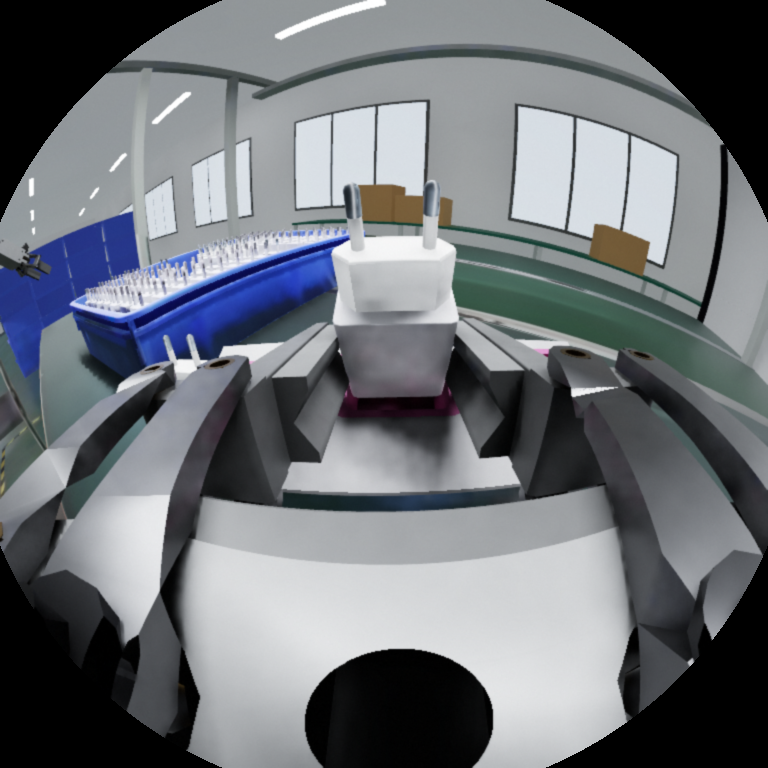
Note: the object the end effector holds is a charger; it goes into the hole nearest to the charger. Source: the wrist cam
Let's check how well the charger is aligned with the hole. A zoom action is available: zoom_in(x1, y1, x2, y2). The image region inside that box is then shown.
zoom_in(170, 120, 550, 500)
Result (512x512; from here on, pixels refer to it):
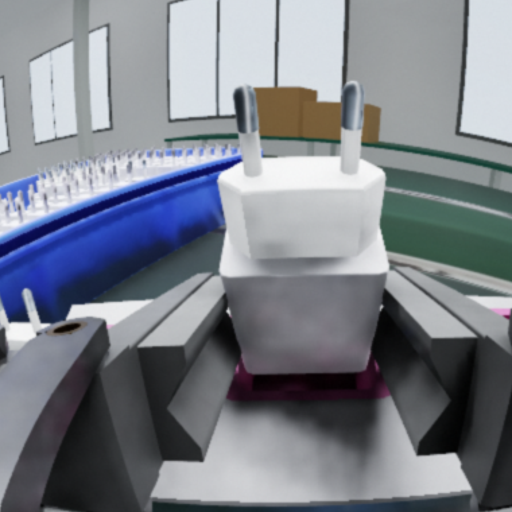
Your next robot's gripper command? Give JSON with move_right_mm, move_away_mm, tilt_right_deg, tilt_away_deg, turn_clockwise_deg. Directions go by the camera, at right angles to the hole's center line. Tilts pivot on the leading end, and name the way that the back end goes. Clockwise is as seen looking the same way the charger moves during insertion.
{"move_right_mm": 0.4, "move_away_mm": -2.7, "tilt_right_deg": 1, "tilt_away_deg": 3, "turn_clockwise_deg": -1}
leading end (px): (305, 340)
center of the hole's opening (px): (306, 349)
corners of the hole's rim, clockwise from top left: (242, 315), (366, 313), (379, 388), (236, 391)
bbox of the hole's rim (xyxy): [236, 313, 379, 391]
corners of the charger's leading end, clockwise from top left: (249, 311), (360, 309), (368, 373), (244, 375)
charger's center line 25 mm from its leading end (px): (304, 287)
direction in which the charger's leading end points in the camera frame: [0.05, 0.54, 0.84]
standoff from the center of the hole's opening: 1.0 mm
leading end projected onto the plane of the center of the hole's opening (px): (305, 342)
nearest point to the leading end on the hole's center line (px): (306, 347)
